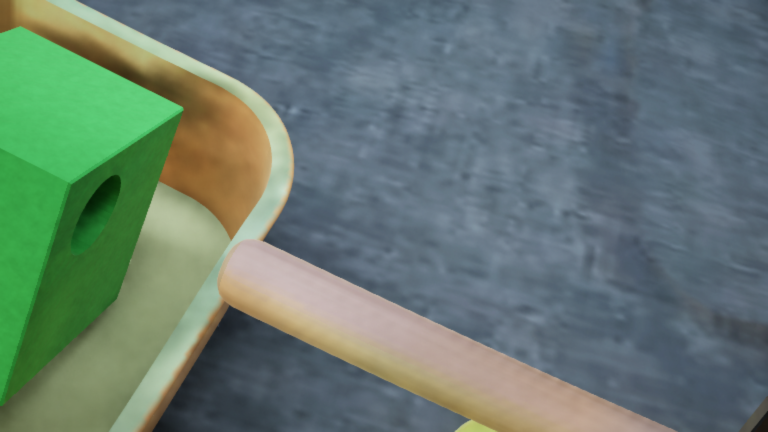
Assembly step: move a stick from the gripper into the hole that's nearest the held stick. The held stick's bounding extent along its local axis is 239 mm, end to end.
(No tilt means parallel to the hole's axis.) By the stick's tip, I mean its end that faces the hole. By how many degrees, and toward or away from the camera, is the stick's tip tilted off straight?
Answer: 3 degrees, away from the camera.
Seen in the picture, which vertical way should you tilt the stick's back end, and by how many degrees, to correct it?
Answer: Down, 2°
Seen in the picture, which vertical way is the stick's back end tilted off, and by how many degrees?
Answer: Up, 2°
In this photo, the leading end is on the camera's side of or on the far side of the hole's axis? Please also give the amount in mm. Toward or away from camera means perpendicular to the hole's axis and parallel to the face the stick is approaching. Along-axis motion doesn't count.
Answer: 16 mm to the camera's side
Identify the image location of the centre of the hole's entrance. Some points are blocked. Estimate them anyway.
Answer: x=96, y=215
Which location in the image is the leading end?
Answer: x=227, y=264
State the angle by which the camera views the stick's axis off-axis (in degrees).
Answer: 77
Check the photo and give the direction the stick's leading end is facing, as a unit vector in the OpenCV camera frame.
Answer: [-0.91, -0.41, 0.10]
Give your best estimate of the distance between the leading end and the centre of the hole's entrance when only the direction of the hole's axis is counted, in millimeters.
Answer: 34
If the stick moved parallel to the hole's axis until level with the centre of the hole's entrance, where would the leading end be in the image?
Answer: x=83, y=191
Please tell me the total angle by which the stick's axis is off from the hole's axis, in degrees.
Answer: 4
